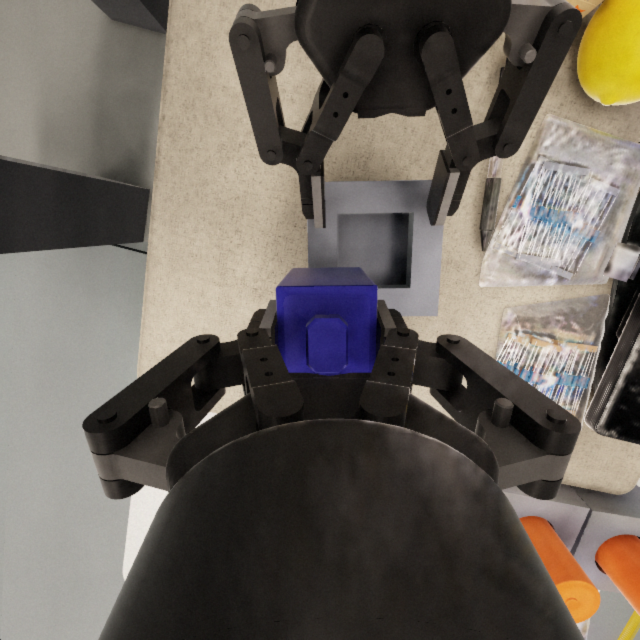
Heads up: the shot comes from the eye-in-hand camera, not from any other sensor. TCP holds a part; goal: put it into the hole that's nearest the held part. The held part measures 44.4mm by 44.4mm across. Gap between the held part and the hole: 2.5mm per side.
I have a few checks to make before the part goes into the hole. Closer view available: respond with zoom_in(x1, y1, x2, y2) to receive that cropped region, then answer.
zoom_in(150, 130, 470, 450)
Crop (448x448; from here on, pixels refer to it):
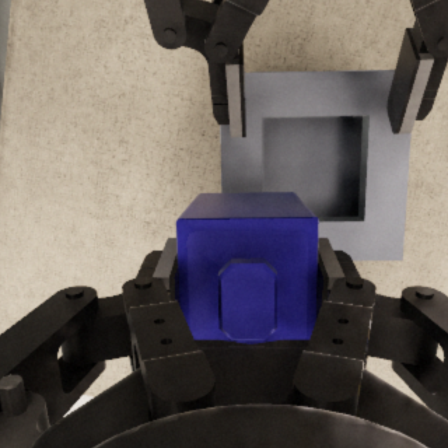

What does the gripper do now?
Shift the part 31 mm right and 31 mm up in the image. Then push it straight in.

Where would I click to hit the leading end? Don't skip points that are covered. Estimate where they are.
[247, 240]

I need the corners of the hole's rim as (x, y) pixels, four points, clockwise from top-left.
[261, 116], [369, 114], [365, 221], [262, 222]

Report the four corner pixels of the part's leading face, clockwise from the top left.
[197, 192], [295, 191], [294, 286], [200, 286]

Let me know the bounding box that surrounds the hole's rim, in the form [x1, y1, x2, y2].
[261, 114, 369, 222]

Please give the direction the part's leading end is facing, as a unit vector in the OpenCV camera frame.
[0.01, -0.24, 0.97]

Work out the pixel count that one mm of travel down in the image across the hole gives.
2.2

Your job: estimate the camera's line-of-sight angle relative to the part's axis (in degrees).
11.0°

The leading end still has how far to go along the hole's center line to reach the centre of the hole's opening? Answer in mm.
Hard to tell from nearly end-on: roughly 0 to 17 mm. A look from the side would help.

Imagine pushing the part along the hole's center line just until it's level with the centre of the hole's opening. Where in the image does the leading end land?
[247, 235]
